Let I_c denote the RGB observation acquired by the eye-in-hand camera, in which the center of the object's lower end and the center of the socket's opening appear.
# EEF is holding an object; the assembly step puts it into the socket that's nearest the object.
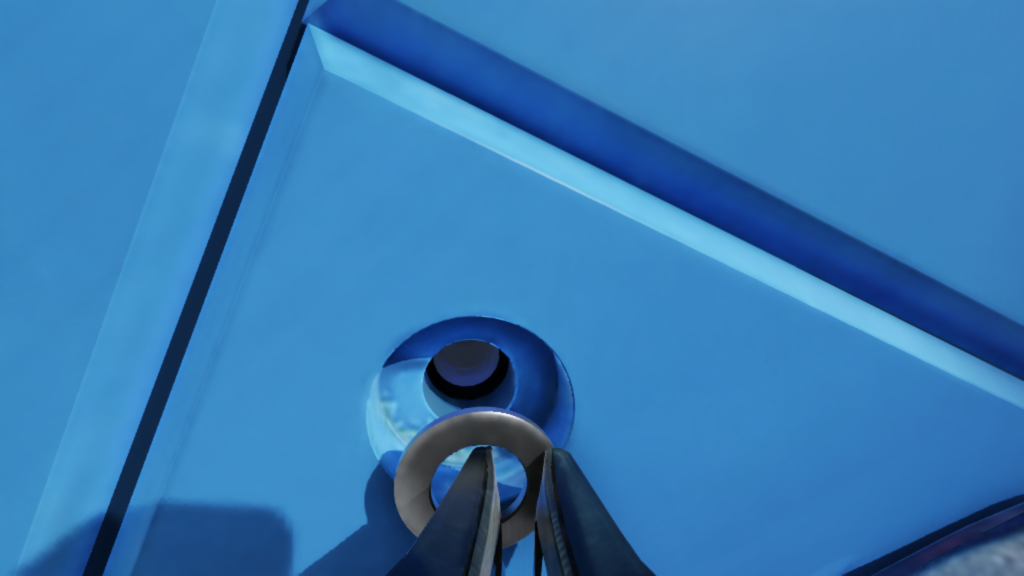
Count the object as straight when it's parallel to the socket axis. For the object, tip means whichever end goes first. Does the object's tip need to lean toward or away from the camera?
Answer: It needs to lean away from the camera.
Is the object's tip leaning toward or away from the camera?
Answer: It's leaning toward the camera.
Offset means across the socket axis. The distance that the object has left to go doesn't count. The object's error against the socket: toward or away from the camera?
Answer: Away
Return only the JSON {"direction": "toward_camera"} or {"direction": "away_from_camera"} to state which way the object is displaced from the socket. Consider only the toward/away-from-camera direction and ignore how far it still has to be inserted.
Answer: {"direction": "away_from_camera"}
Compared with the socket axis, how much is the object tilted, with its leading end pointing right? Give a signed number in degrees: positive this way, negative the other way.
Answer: -1
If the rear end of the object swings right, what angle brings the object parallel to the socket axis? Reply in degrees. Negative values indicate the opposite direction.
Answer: -1
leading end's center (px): x=478, y=478
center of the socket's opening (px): x=473, y=415
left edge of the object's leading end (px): x=395, y=491
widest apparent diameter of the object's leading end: 165 px
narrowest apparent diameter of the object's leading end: 138 px
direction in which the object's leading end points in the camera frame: [-0.15, -0.29, 0.95]
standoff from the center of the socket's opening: 8.1 mm
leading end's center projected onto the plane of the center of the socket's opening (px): x=476, y=455
